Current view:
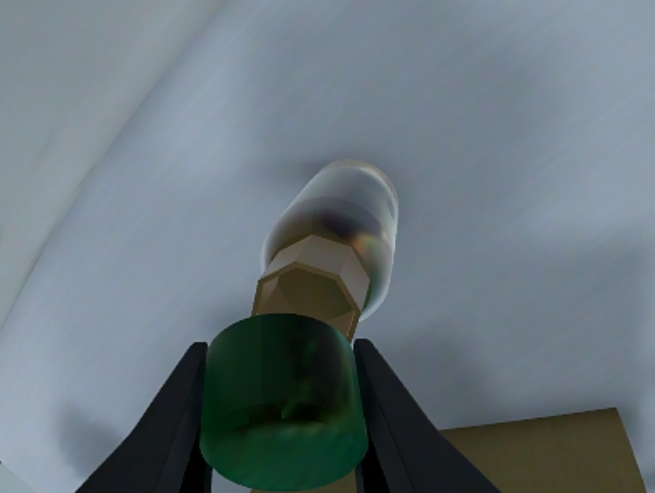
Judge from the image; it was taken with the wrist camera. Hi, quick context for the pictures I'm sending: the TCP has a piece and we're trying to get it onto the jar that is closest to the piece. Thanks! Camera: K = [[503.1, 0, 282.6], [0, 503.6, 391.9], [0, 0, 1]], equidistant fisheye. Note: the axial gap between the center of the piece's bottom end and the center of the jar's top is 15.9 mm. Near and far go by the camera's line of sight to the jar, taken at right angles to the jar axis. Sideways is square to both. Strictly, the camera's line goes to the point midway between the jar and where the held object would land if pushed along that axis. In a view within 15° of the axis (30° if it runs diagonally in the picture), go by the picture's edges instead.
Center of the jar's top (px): [304, 315]
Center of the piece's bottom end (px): [280, 365]
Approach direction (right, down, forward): [0.25, -0.60, 0.76]
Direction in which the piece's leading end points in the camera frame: [-0.02, -0.80, 0.60]
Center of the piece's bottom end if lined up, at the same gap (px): [287, 351]
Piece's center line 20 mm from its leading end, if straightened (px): [252, 426]
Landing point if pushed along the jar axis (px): [297, 328]
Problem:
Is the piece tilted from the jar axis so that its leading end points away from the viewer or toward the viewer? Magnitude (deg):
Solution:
Toward, 9 deg
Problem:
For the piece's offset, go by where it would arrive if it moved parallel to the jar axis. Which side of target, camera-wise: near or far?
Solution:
Far.
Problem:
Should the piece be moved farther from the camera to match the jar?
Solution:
No
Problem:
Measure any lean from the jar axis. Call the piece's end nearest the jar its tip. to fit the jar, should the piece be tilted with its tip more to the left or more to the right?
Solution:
right
